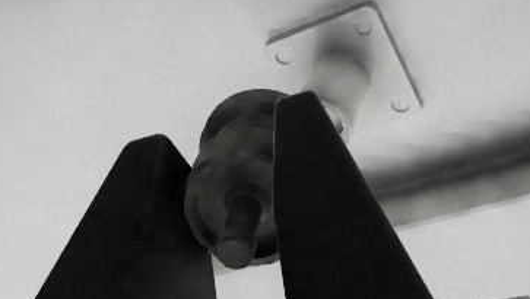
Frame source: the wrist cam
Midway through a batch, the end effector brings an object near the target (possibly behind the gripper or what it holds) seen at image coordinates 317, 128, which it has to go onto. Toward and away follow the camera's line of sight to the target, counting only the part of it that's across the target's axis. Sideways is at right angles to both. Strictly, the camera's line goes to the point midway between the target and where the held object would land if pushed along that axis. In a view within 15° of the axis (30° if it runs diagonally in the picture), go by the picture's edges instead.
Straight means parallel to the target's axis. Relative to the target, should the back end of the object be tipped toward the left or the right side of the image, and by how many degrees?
Toward the left side, 7.3 degrees
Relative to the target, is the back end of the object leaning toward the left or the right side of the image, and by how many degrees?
Toward the right side, 7.3 degrees
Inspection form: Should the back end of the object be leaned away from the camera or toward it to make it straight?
The back end should be leaned 5.4° away from the camera.
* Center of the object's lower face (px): x=264, y=144
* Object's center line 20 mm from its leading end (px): x=237, y=240
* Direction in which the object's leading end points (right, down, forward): [0.19, -0.38, 0.90]
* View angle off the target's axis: 30.0°
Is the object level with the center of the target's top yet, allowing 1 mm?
No
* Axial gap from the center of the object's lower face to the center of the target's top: 7.3 mm
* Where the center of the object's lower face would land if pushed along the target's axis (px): x=280, y=116
